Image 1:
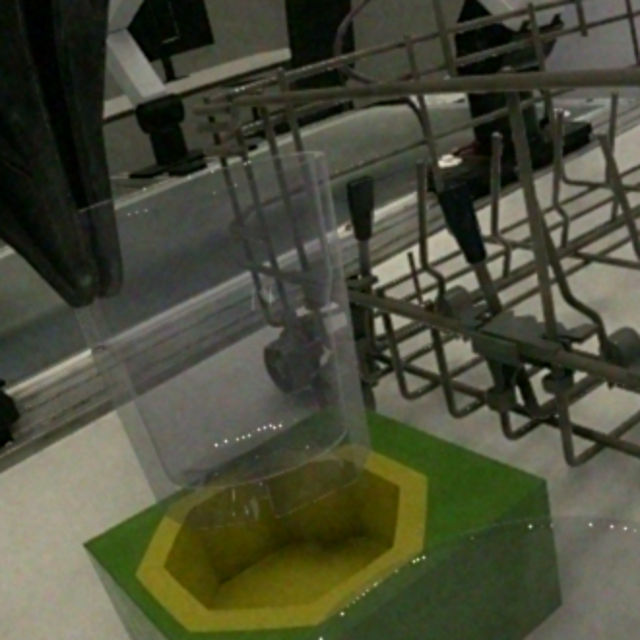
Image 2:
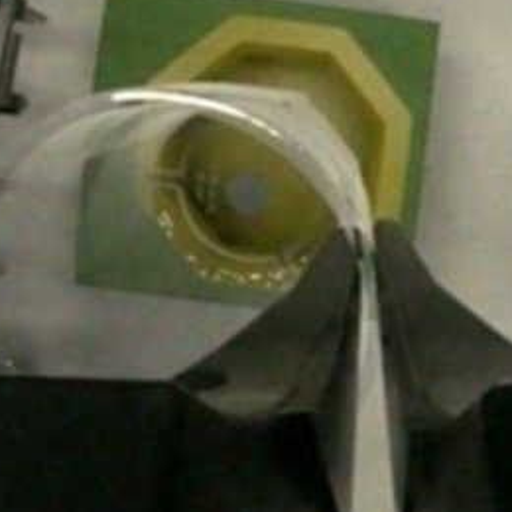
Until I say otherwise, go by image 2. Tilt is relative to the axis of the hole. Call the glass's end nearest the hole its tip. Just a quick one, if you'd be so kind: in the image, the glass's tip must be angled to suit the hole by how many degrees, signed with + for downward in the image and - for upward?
+12°

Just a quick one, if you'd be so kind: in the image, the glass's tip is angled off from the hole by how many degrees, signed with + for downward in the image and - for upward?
-12°

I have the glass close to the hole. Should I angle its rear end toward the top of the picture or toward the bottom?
Top

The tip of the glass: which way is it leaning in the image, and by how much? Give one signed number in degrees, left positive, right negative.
-9°

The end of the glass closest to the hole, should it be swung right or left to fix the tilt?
It should be swung left.

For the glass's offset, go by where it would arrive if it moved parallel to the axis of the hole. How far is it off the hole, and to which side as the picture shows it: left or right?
6 mm to the left

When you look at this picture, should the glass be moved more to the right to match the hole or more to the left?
right

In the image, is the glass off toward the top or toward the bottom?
Bottom
